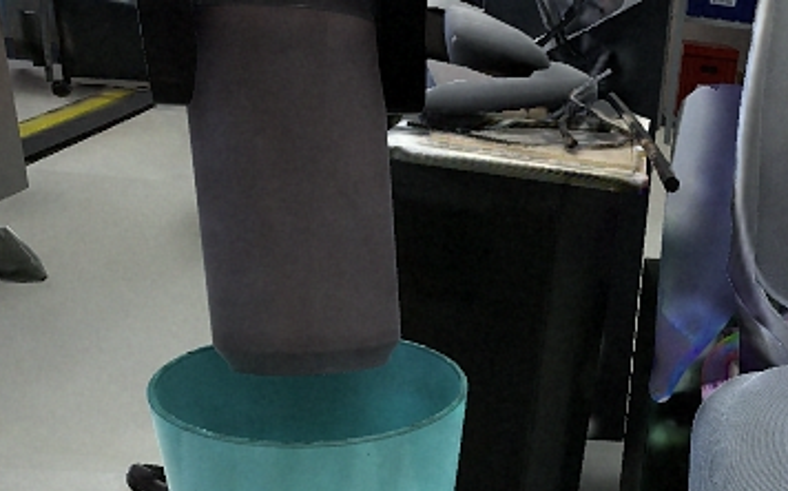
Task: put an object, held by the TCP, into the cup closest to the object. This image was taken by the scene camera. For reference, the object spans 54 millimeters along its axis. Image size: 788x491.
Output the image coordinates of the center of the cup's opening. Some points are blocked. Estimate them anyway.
(315, 381)
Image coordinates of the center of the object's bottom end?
(311, 364)
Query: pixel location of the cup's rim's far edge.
(312, 331)
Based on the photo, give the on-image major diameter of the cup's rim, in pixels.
305
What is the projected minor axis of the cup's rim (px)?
113
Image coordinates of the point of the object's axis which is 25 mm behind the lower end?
(297, 202)
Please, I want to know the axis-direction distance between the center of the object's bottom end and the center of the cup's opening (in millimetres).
3.2
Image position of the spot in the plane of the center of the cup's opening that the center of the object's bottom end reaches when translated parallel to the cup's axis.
(312, 382)
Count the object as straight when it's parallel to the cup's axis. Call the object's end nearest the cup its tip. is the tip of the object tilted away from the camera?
no
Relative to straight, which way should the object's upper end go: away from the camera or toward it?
Its upper end should go toward the camera.
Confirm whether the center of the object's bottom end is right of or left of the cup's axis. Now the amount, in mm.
0.4 mm left
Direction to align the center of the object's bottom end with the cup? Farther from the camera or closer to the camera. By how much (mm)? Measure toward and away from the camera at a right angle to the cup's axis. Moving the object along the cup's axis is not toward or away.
0.4 mm farther
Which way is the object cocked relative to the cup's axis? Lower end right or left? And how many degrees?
2 deg right
